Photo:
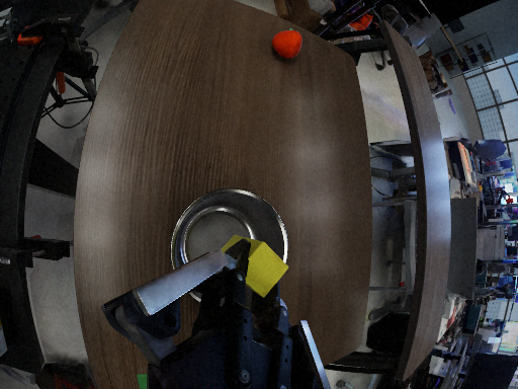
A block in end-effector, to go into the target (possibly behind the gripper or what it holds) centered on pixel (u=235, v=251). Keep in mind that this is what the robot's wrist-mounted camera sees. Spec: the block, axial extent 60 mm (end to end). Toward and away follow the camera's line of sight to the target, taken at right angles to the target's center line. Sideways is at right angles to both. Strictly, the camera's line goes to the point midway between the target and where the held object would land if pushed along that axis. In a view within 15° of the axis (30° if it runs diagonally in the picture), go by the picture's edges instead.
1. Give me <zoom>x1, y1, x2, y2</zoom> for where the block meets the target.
<zoom>90, 120, 350, 380</zoom>
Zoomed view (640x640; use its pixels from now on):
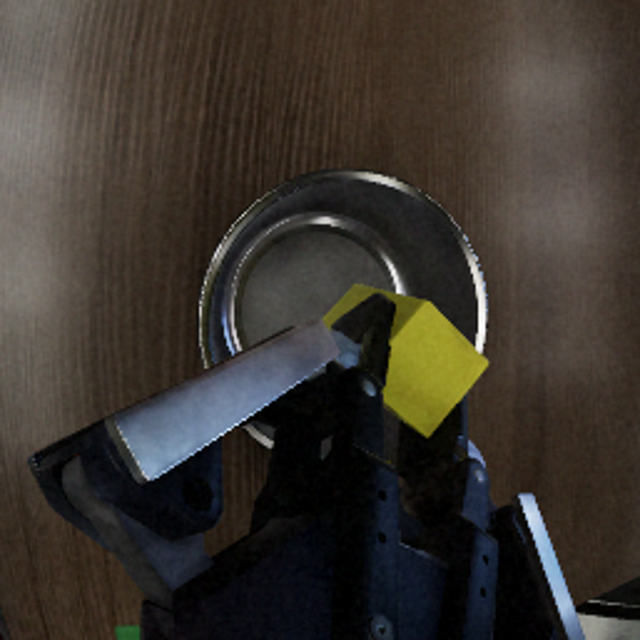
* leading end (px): (356, 336)
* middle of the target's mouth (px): (357, 324)
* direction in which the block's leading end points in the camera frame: [-0.44, 0.09, 0.89]
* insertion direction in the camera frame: [-0.45, 0.10, 0.89]
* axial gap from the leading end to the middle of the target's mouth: 1.8 mm
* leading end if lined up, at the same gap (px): (359, 324)
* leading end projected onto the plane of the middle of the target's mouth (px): (354, 335)

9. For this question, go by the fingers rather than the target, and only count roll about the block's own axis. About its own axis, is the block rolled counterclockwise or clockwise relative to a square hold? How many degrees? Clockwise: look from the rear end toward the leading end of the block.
1 deg clockwise

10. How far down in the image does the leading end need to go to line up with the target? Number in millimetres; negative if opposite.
-4.4

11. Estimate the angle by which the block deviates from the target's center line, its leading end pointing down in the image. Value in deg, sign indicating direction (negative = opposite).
-1
